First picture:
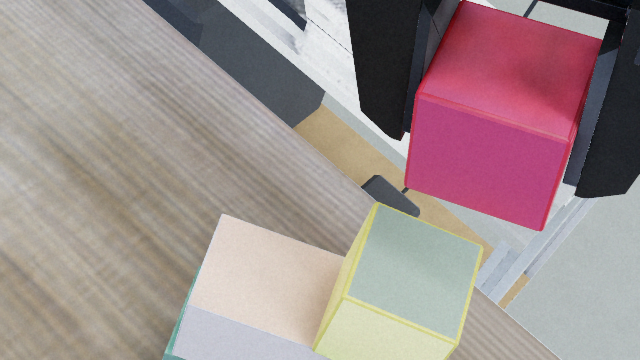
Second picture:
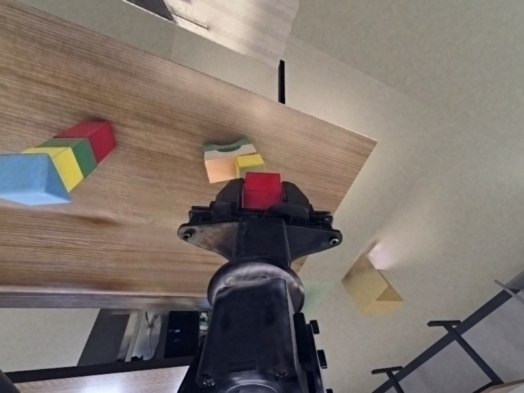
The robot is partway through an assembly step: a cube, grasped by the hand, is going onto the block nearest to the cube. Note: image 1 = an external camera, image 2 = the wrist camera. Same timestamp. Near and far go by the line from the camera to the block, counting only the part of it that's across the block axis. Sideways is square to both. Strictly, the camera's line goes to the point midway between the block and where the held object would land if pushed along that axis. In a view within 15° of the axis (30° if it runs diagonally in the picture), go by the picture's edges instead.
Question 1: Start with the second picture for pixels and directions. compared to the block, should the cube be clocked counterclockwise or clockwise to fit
counterclockwise

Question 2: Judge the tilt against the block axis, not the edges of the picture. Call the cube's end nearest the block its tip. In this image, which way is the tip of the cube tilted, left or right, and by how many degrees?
Right, 13 degrees

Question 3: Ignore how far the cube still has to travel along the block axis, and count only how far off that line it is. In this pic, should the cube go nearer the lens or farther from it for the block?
Farther

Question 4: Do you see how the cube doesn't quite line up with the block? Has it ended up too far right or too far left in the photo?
It's ended up too far right.

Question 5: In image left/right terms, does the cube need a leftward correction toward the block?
Yes

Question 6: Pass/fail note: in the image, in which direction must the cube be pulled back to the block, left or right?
Left
